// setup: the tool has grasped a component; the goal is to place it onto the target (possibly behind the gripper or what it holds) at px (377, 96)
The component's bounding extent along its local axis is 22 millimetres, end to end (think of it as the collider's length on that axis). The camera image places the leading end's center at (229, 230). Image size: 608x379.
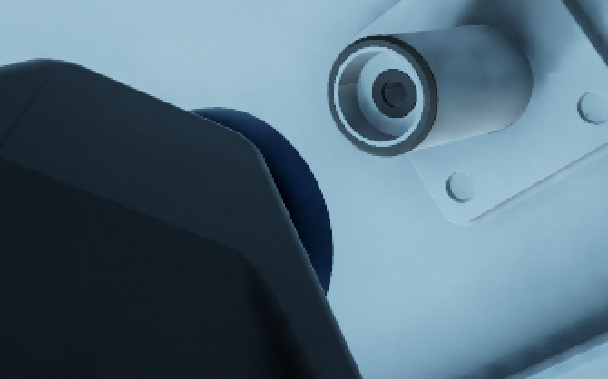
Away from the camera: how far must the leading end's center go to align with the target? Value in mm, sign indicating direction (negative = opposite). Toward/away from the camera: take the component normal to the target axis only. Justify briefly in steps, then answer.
Leading end at (229, 230), target at (377, 96)
Gap along the axis ≈ 21.4 mm
Pushed straight on, it lands at (423, 177)
Its miss has a component of 24.3 px closer to the camera
Scale that way ≈ 13.19 px/mm
Offset = 24.3 / 13.19 = 1.8 mm
Final answer: 1.8
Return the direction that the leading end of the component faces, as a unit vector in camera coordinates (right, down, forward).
[0.71, -0.03, 0.70]
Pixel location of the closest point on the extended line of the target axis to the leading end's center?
(178, 131)
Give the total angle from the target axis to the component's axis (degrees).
1
